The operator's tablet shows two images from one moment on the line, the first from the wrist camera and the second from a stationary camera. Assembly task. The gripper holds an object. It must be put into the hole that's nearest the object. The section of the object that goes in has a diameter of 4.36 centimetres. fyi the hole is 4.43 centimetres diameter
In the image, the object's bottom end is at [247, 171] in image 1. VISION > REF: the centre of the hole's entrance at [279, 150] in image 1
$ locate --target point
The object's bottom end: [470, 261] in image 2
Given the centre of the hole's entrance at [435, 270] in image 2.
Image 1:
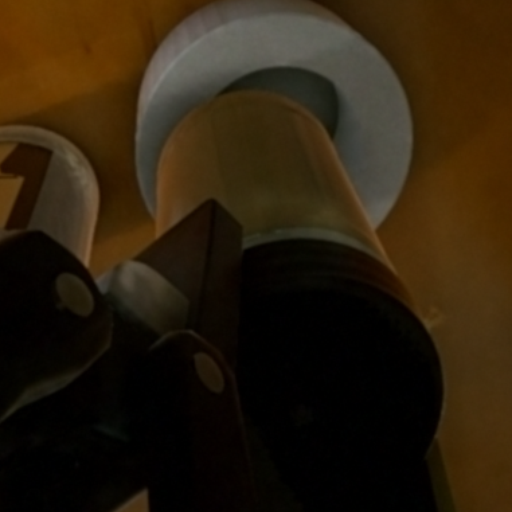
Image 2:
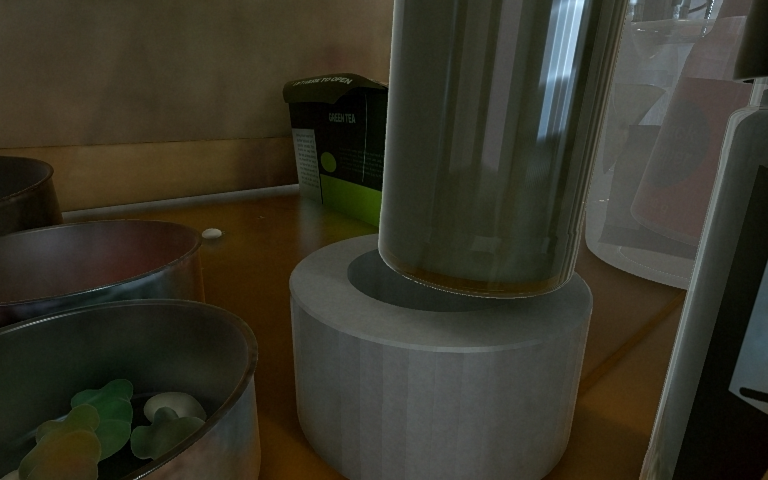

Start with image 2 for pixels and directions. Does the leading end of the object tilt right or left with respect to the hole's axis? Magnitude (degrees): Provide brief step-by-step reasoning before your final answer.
Leading end at [470, 261]
50 mm back along its center line: [502, 24]
If it were straight, that would be at [489, 24]
The difference has a component of 13.0 px right
At about 5.2 px/mm, that's 13.0 / 5.2 = 2.5 mm
Its tail end leans asin(2.5 / 50) = 3° that way, so its leading end points left
Final answer: 3° left
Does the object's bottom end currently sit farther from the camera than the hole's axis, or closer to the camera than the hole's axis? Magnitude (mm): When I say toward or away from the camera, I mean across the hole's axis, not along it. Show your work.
Image 2: leading end at [470, 261], hole at [435, 270]
Image 1: leading end at [247, 171], hole at [279, 150]
Let g be the gap along the axis, d the offset away from image 2's camera, and s the offset to the right in image 2
s ≈ 8.3 mm
In image 2 it looks 2.7 mm out along the axis: 0.93 g + 0.37 d - 0.02 s = 2.7
In image 1 it looks 1.5 mm out along the axis: 0.36 g + 0.83 d + 0.42 s = 1.5
Solving: g = 4.9 mm, d = -4.5 mm
Final answer: 4.5 mm closer
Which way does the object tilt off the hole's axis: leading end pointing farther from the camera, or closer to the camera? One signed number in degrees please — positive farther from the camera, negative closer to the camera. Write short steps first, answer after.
Leading end at [470, 261]
50 mm back along its center line: [502, 24]
If it were straight, that would be at [489, 24]
The difference has a component of 0.6 px farther from the camera
At about 0.98 px/mm, that's 0.6 / 0.98 = 0.6 mm
Its tail end leans asin(0.6 / 50) = 1° that way, so its leading end points closer to the camera
Final answer: -1
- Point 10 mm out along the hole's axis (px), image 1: [285, 163]
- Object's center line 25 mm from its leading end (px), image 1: [257, 217]
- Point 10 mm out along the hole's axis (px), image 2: [437, 232]
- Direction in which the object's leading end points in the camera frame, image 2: [-0.06, 0.95, 0.30]
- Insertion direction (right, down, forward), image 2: [-0.01, 0.95, 0.30]
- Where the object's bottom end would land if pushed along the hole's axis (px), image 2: [469, 280]
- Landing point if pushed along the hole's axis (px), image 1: [245, 164]
